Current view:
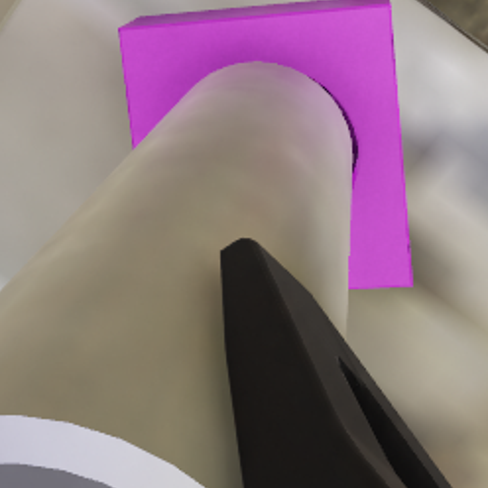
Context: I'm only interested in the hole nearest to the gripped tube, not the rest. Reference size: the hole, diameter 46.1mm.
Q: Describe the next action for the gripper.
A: Shift the gripped tube 1.9 mm to the right and 2.3 mm further from the camera. Then guide it straight in.

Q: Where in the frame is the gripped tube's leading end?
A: [257, 154]

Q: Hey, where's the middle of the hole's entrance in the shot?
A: [265, 156]

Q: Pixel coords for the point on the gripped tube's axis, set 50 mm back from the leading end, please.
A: [230, 218]

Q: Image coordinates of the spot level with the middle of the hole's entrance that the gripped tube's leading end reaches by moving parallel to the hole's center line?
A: [261, 145]

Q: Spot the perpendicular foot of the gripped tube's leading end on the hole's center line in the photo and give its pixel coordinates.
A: [262, 165]
